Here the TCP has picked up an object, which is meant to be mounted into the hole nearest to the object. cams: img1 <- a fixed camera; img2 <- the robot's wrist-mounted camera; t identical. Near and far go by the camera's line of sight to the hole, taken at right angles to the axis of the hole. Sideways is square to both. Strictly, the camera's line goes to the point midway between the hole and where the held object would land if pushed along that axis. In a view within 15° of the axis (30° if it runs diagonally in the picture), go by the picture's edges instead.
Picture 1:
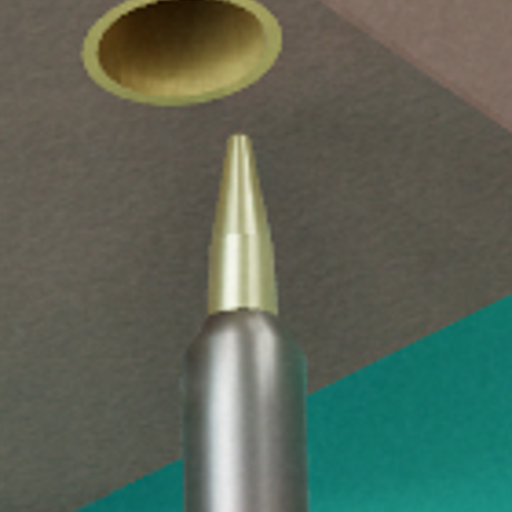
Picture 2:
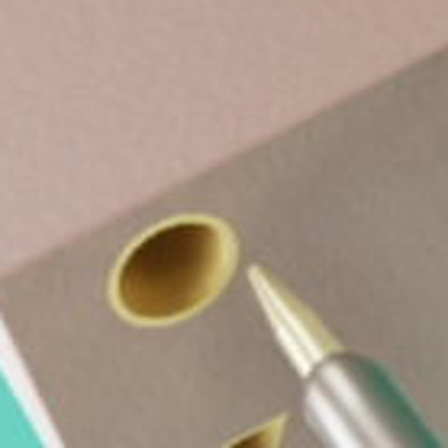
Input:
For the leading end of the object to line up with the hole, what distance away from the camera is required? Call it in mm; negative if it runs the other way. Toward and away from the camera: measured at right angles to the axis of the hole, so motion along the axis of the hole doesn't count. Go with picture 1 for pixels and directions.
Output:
-5
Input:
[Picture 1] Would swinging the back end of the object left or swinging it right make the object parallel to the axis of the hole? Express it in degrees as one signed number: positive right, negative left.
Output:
+5
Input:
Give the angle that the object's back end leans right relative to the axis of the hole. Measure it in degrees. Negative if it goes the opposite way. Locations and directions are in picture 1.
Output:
-5
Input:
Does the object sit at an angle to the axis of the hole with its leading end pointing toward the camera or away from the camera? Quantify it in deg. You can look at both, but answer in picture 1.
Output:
toward, 6°
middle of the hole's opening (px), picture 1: [182, 47]
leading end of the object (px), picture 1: [239, 133]
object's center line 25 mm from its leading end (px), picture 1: [245, 487]
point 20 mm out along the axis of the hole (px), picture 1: [210, 309]
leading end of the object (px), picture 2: [251, 266]
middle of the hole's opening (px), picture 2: [173, 271]
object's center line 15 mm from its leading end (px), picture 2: [336, 382]
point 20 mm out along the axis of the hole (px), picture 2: [270, 414]
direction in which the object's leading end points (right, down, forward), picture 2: [-0.48, -0.69, 0.55]
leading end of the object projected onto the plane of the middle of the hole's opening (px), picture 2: [235, 244]
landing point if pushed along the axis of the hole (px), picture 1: [234, 90]
